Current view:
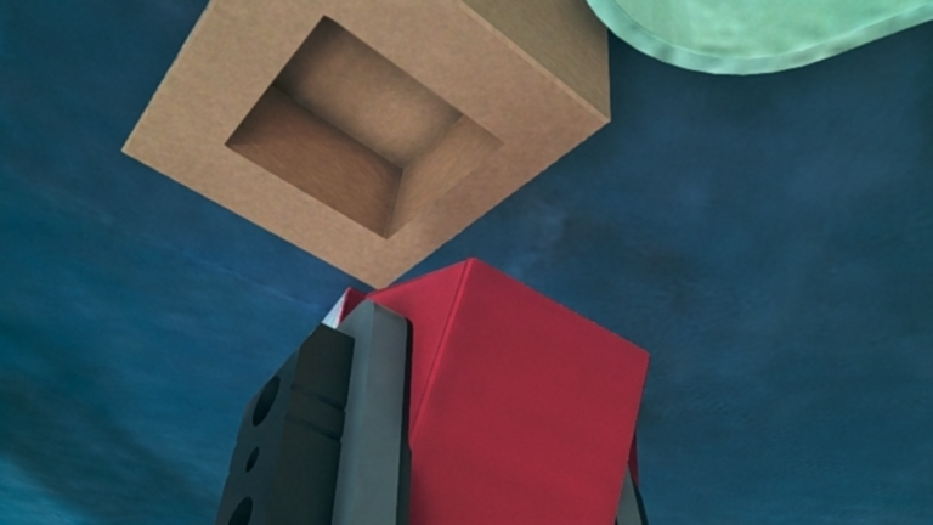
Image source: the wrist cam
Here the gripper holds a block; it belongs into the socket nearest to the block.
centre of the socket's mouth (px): [360, 144]
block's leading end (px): [500, 321]
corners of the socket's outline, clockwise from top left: [324, 13], [505, 143], [386, 240], [223, 145]
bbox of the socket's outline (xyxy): [223, 13, 505, 240]
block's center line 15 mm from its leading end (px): [472, 417]
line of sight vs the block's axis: 71.9°
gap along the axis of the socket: 22.6 mm
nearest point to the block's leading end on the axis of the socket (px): [329, 254]
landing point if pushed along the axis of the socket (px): [510, 211]
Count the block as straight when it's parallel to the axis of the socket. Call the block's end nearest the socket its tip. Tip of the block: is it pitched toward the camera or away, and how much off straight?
Toward, 17.4°
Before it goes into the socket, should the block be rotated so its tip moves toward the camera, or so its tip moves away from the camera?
It should be rotated so its tip moves away from the camera.
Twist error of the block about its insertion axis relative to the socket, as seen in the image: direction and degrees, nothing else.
counterclockwise 3.2°
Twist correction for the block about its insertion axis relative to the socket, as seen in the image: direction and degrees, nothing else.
clockwise 3.2°
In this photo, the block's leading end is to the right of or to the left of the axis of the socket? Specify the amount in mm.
25.9 mm right
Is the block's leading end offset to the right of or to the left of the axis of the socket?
right
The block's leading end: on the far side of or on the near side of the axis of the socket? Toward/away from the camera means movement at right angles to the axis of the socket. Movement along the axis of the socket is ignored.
far side
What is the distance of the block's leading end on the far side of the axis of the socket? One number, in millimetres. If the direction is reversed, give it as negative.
+8.8
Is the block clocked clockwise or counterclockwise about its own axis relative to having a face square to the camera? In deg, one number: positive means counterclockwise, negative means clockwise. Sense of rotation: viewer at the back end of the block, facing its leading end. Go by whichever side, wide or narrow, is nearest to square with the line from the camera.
-30.3
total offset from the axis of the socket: 27.4 mm
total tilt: 19.3°
